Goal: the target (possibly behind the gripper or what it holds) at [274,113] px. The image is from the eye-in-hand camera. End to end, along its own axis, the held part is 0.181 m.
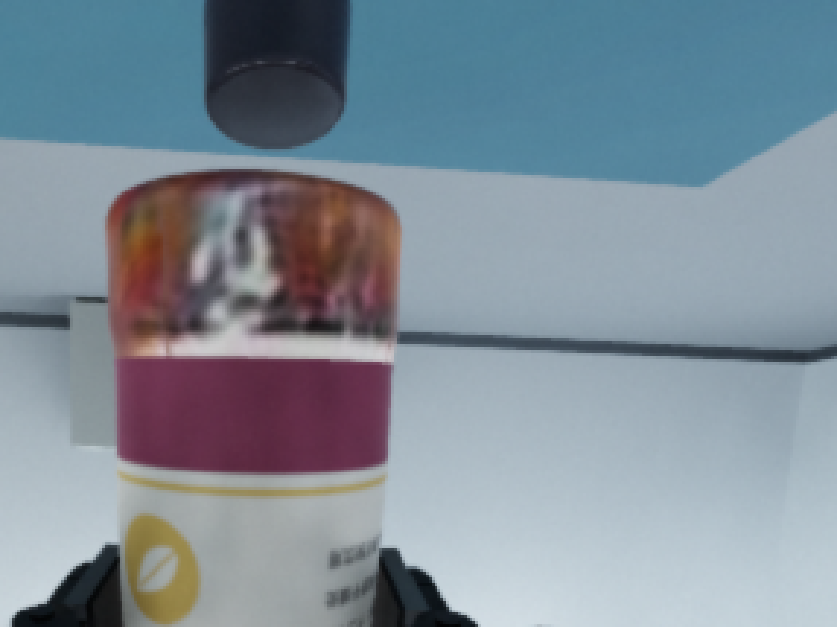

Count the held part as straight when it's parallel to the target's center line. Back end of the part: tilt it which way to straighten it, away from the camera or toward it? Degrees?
Toward the camera, 10°
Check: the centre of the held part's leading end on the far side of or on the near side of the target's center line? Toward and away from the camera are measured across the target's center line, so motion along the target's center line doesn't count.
near side
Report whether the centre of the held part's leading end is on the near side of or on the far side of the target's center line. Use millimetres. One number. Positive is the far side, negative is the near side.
-1.7
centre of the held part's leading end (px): [253, 209]
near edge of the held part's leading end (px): [252, 158]
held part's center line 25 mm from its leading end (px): [251, 333]
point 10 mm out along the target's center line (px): [273, 163]
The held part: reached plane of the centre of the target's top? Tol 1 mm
no
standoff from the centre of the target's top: 20.4 mm
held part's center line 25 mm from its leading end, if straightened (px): [250, 330]
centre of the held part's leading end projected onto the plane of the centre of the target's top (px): [256, 107]
